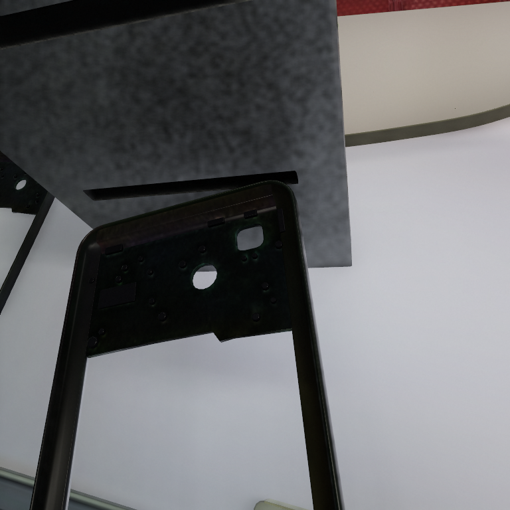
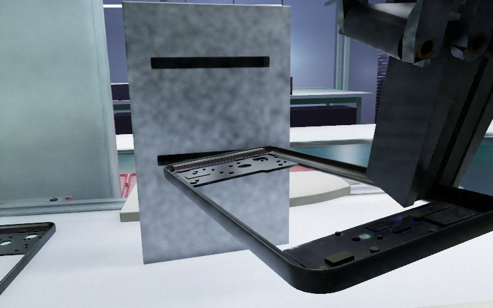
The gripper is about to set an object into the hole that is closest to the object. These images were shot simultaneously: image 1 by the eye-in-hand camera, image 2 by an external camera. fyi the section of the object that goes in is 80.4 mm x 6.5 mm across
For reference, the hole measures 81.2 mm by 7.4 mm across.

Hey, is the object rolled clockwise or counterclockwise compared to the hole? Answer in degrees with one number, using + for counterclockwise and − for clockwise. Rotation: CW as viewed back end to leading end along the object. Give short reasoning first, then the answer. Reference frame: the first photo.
Across its leading end, its midline runs from (96, 231) to (279, 182)
Matched to the hole, that would run from (91, 227) to (281, 187)
So it's rolled about 5° counterclockwise
Answer: 5

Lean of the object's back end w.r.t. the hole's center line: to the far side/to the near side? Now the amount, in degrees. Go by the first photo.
near side, 7°
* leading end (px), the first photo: (182, 208)
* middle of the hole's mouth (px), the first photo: (185, 187)
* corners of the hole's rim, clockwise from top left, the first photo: (82, 190), (296, 170), (299, 183), (93, 200)
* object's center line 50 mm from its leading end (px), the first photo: (178, 346)
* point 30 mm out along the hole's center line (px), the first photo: (173, 262)
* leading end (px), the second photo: (218, 159)
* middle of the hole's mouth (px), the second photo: (215, 156)
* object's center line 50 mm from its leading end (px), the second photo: (248, 171)
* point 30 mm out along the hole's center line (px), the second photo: (224, 166)
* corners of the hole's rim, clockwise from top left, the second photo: (157, 155), (269, 147), (269, 157), (157, 166)
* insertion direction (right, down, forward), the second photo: [-0.27, -0.20, 0.94]
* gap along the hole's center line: 9.0 mm
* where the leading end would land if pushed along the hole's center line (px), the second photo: (216, 156)
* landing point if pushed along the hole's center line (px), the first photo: (186, 186)
